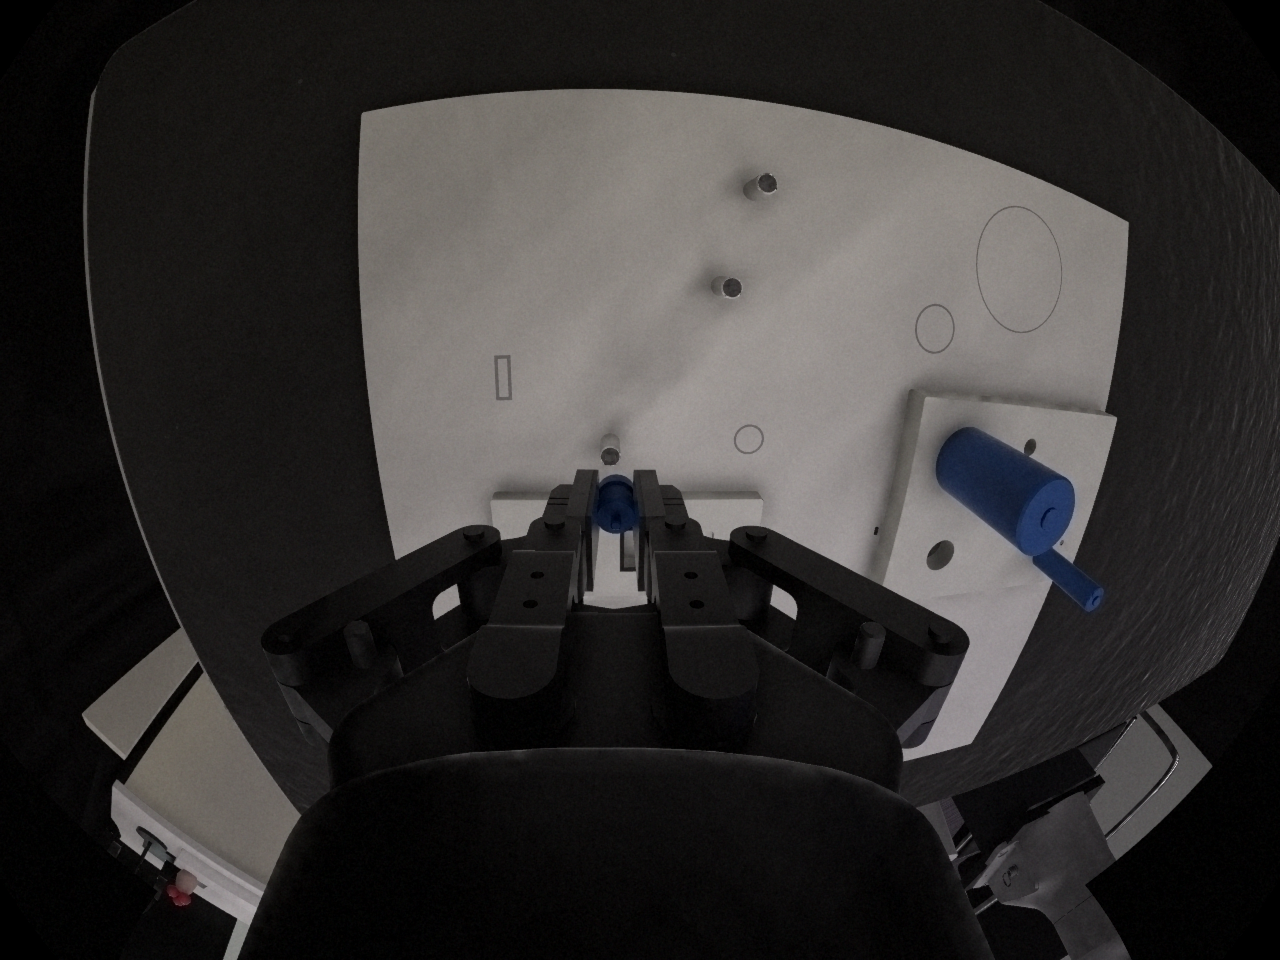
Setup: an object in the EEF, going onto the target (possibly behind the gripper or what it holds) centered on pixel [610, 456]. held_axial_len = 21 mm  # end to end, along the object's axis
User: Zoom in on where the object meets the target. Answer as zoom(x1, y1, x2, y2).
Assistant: zoom(560, 420, 680, 540)
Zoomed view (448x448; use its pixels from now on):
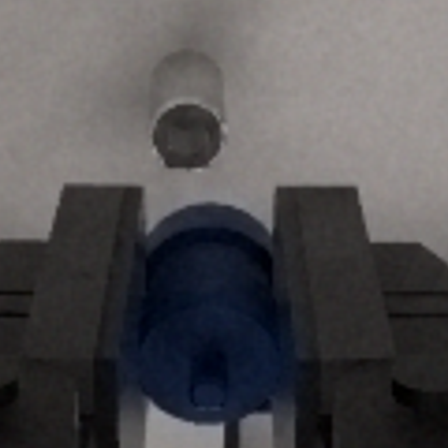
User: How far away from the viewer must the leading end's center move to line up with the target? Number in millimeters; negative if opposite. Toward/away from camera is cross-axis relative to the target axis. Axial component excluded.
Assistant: -1.6
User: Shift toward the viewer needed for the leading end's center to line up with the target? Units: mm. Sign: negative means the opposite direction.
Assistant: 1.6
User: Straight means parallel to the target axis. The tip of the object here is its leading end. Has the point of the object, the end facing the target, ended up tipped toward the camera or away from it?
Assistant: Toward the camera
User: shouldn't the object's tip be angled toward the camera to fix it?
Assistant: no
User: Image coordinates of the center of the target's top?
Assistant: (187, 136)
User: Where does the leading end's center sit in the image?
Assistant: (210, 263)
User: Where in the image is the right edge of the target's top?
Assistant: (228, 135)
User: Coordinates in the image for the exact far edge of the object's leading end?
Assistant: (212, 324)
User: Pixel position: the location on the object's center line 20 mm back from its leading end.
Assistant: (208, 392)
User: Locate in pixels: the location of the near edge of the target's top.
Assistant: (186, 98)
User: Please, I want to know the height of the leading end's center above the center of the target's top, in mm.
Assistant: 27.9 mm
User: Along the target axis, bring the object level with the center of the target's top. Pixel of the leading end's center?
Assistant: (205, 151)
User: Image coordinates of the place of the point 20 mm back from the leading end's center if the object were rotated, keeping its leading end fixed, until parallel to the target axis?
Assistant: (215, 368)
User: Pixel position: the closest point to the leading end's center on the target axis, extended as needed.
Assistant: (190, 247)
